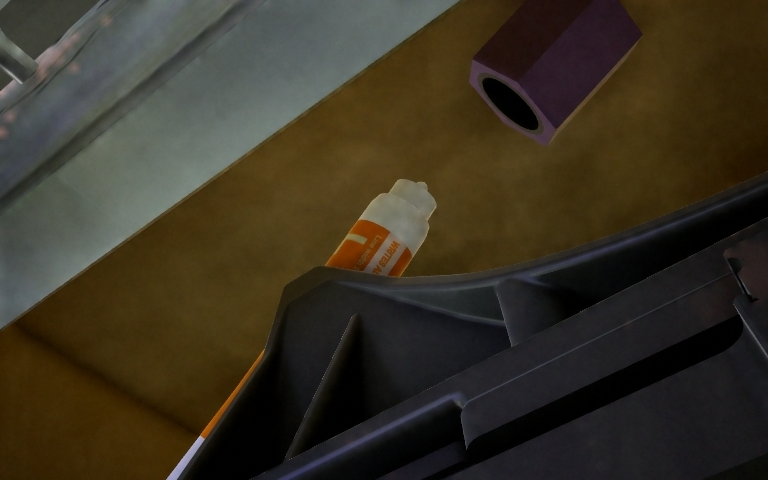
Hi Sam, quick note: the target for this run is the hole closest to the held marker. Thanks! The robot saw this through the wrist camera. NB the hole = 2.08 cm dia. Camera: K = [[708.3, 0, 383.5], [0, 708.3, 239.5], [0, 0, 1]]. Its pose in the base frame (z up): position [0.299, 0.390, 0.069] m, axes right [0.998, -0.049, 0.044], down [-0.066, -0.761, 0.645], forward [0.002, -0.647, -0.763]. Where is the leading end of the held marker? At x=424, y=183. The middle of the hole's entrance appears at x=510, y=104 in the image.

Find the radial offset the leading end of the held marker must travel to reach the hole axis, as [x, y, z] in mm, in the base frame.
[1.2, -8.8, -6.8]
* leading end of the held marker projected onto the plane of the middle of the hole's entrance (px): x=512, y=88

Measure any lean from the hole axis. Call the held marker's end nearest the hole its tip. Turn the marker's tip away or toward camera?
toward

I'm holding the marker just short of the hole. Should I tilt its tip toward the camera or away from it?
Toward the camera.

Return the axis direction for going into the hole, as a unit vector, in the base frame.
[0.72, 0.48, -0.49]

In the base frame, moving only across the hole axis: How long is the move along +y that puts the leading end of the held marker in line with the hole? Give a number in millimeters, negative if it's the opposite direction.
-8.8
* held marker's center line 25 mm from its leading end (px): x=372, y=256
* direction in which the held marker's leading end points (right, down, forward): [0.54, -0.77, 0.33]

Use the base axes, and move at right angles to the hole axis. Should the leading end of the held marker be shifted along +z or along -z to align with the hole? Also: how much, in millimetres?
-z, 6.8 mm
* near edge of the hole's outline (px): x=518, y=95

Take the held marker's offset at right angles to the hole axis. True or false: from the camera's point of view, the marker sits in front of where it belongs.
True
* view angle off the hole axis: 72°
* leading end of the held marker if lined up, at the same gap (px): x=426, y=194
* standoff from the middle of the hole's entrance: 35.1 mm
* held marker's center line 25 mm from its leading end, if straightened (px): x=360, y=252

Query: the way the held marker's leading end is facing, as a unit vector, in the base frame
[0.59, 0.35, -0.73]

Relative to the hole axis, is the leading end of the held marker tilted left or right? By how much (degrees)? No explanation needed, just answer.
left, 7°

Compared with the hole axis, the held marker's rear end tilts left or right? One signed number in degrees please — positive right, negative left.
7
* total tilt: 18°
